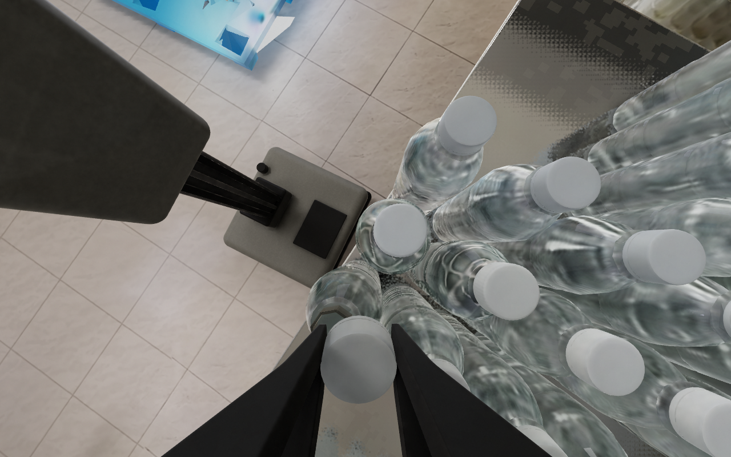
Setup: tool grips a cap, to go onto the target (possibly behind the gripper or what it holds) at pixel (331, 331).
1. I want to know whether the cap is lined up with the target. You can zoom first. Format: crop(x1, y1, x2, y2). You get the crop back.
crop(260, 250, 450, 440)
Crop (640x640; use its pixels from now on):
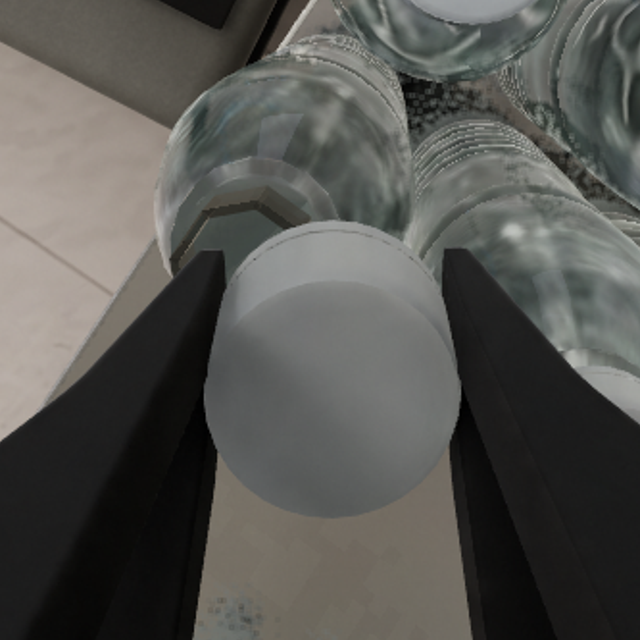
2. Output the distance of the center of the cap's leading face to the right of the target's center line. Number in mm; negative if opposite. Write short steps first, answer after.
Leading end at [332, 329], target at [242, 275]
Gap along the axis ≈ 26.6 mm
Pushed straight on, it lands at [343, 264]
Its miss has a component of 92.0 px to the right
Scale that way ≈ 6.51 px/mm
Offset = 92.0 / 6.51 = 14.1 mm
Final answer: 14.1
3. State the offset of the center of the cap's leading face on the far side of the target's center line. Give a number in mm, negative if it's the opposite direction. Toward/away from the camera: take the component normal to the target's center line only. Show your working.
Leading end at [332, 329], target at [242, 275]
Gap along the axis ≈ 26.6 mm
Pushed straight on, it lands at [343, 264]
Its miss has a component of 46.6 px nearer to the camera
Scale that way ≈ 6.66 px/mm
Offset = 46.6 / 6.66 = 7.0 mm
Final answer: -7.0
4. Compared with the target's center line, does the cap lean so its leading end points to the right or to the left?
left
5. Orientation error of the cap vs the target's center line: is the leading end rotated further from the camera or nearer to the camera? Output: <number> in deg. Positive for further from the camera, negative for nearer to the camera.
-9
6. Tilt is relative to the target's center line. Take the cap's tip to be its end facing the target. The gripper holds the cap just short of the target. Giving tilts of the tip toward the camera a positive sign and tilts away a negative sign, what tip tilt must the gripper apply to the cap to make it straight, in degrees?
-9°
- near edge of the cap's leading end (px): [372, 224]
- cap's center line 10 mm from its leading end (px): [332, 379]
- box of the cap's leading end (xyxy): [217, 218, 446, 436]
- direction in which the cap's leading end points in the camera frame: [-0.03, -0.10, 0.99]
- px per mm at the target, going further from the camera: 6.7
